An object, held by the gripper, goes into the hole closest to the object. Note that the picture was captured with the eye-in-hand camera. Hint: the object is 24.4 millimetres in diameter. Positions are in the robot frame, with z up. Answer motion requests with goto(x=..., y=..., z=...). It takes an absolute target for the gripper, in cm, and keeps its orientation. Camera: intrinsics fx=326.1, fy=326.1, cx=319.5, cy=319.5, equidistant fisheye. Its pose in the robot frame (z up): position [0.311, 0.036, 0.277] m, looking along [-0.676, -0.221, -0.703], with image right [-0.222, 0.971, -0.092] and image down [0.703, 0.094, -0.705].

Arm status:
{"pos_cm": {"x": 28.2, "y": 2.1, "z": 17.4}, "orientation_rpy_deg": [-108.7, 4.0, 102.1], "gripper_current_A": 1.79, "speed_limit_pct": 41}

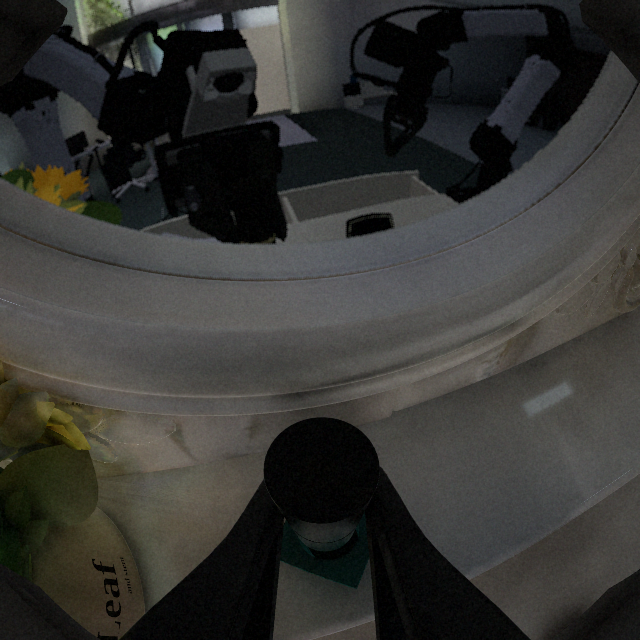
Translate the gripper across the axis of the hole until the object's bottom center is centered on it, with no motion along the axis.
goto(x=28.5, y=2.3, z=17.4)
